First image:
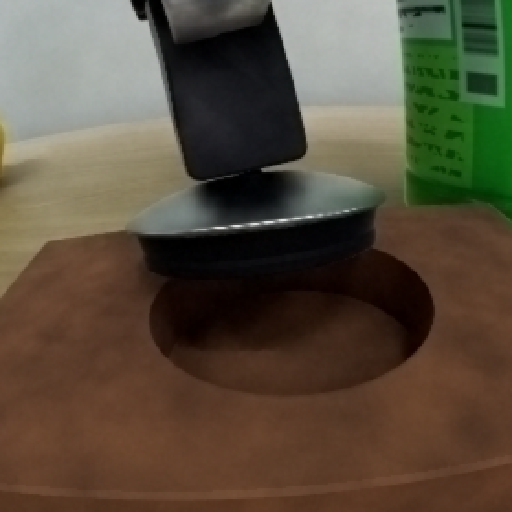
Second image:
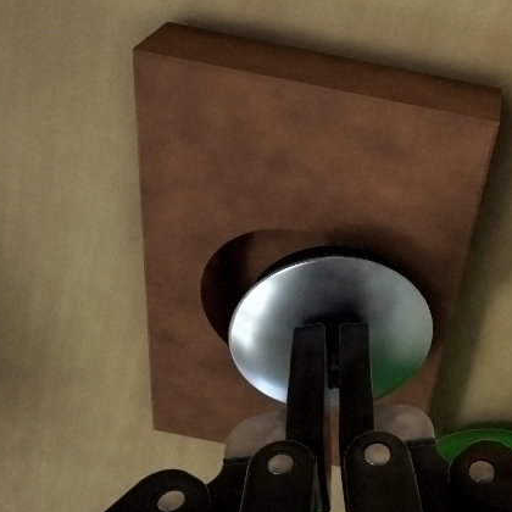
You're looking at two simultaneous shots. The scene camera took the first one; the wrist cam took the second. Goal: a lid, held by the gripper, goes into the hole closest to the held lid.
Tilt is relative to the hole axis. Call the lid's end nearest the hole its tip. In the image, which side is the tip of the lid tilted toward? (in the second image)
Left

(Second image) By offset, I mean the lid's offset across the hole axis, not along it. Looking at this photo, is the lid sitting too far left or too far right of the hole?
It's sitting too far right.

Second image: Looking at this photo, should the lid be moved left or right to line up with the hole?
It should be moved left.

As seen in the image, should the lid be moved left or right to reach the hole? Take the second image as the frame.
Left

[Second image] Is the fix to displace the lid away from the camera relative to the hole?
Yes
